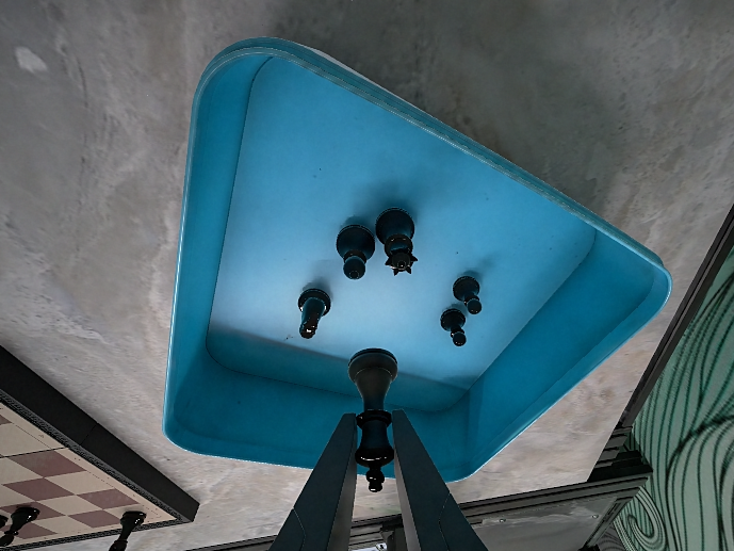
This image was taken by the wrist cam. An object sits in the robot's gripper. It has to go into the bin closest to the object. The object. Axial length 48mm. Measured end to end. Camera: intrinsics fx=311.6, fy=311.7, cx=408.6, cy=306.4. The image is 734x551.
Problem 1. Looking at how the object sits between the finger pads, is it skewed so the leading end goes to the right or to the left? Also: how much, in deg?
left, 0.1 degrees

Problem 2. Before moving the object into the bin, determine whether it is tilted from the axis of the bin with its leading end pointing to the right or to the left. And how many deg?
right, 0.6 degrees

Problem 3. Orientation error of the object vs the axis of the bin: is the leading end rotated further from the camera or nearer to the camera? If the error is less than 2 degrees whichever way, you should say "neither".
nearer

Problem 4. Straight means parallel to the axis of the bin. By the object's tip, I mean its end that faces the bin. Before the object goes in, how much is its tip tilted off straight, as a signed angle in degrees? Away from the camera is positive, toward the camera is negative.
-5.0°

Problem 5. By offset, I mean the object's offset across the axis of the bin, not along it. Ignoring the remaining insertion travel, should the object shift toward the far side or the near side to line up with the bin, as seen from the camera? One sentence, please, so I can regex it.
It should shift toward the far side.
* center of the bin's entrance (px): [401, 375]
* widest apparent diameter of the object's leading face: 49 px
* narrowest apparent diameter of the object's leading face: 30 px
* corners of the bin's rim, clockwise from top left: [206, 2], [694, 283], [459, 486], [161, 451]
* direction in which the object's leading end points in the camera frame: [-0.10, -0.67, 0.74]
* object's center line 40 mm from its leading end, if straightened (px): [375, 458]
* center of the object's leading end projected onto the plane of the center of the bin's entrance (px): [373, 356]
